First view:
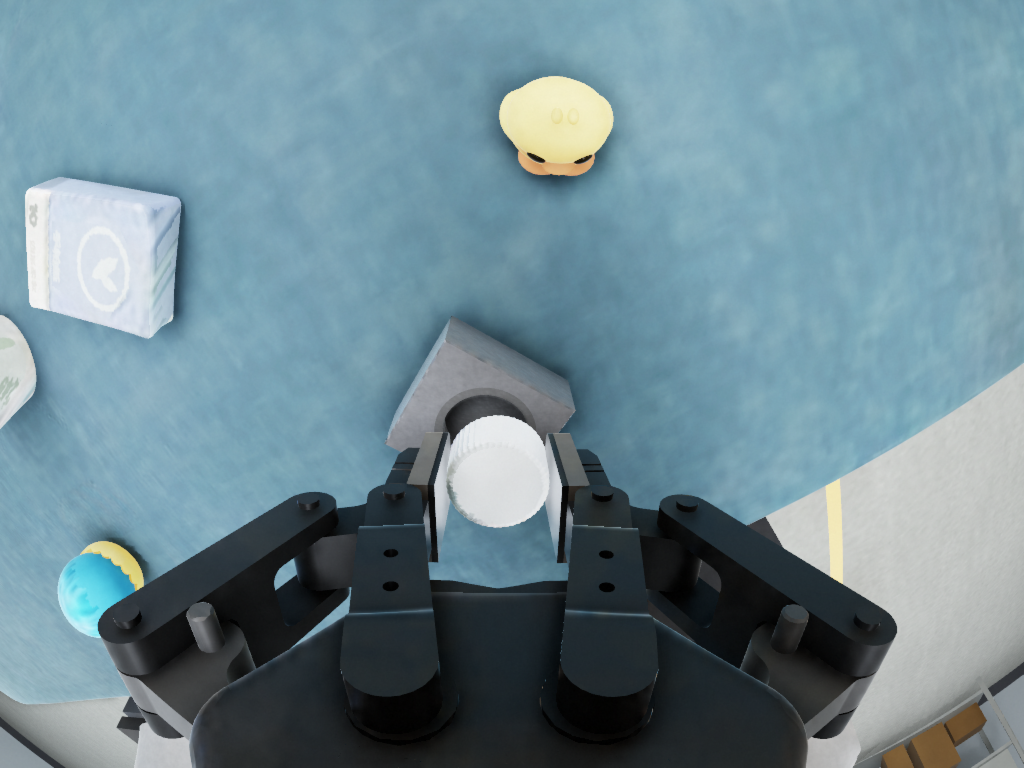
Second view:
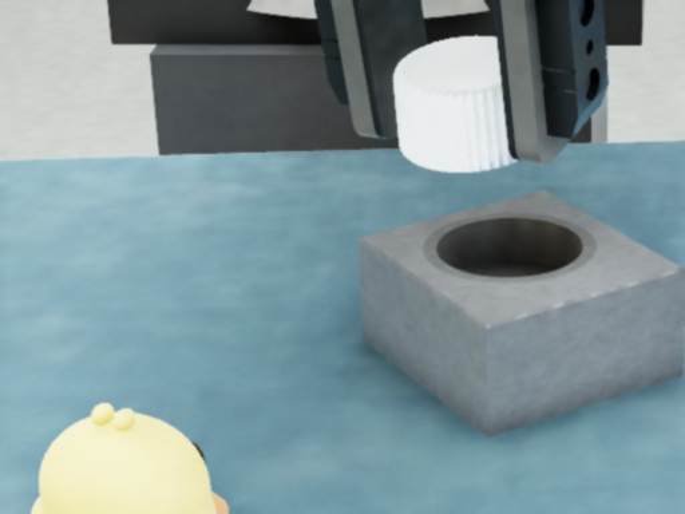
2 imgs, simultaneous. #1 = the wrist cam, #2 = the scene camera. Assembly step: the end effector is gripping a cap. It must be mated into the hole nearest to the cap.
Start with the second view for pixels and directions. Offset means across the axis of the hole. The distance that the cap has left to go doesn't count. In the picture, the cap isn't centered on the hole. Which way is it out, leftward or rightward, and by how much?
Leftward, 7 mm

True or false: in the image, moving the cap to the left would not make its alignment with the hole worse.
False

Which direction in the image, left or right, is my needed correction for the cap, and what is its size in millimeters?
Right, 7 mm

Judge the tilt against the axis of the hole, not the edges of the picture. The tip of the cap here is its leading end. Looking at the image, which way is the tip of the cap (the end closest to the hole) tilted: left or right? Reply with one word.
right

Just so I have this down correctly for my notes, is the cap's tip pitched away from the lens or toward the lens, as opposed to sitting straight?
Away

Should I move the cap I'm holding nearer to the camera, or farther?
I should move it farther.

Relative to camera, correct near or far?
Far
